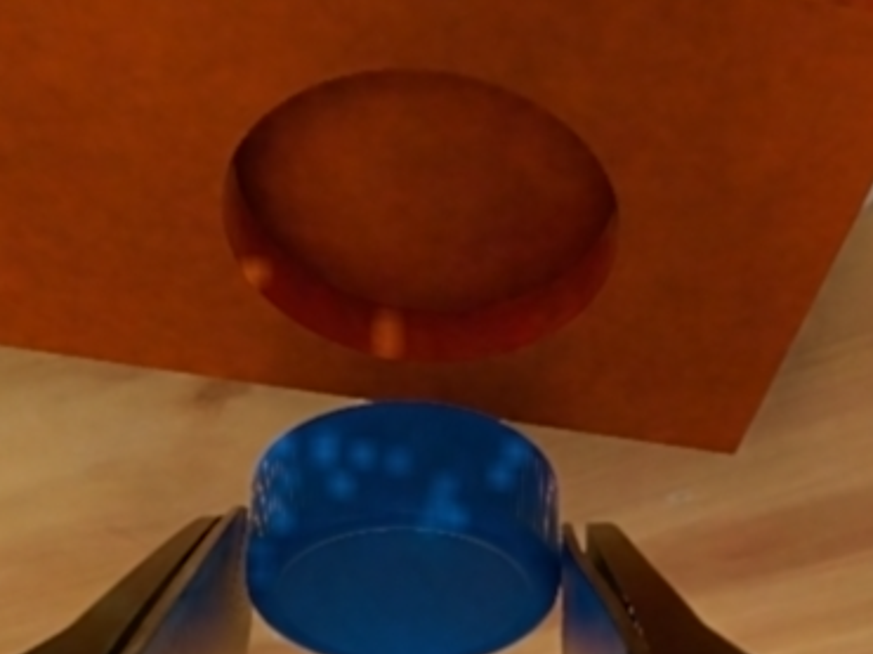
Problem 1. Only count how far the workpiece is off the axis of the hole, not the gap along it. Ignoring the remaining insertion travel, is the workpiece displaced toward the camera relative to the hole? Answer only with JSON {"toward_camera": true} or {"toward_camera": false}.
{"toward_camera": false}
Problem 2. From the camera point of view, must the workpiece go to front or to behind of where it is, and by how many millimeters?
To front, 24.0 mm
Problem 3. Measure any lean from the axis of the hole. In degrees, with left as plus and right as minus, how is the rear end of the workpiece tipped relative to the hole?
-4.0°
